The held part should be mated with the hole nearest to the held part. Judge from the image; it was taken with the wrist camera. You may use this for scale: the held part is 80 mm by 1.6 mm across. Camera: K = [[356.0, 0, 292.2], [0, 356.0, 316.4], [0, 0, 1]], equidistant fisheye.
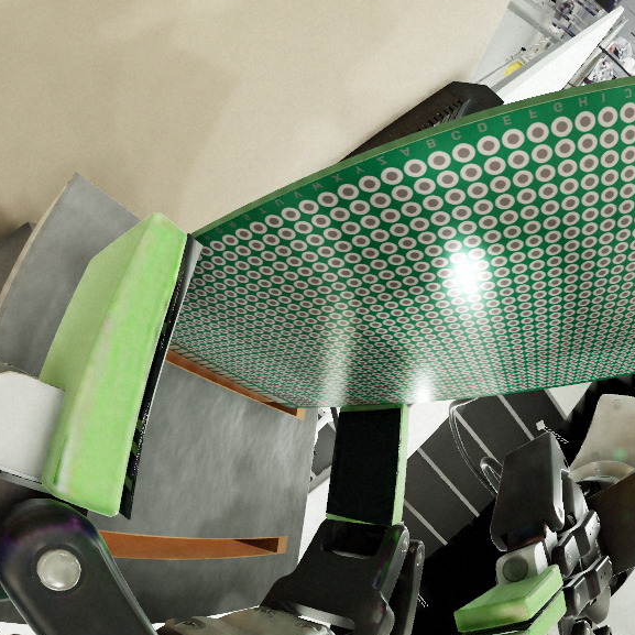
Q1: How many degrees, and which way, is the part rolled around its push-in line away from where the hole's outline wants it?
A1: 2° clockwise.
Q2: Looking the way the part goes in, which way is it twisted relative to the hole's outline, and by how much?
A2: Clockwise, 2°
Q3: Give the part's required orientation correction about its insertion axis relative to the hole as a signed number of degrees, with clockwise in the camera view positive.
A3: -2°
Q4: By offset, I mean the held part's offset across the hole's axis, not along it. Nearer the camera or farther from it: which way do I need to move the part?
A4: Farther from it.
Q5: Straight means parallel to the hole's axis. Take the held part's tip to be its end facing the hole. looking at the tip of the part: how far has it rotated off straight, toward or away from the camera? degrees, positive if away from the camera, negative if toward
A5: +2°
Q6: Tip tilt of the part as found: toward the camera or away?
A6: As found, the tip is tilted 2° away from the camera.
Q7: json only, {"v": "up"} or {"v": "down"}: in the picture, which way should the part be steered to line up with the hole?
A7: {"v": "down"}
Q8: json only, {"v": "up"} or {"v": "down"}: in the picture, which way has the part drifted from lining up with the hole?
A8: {"v": "up"}
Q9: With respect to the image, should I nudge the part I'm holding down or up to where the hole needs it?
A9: down
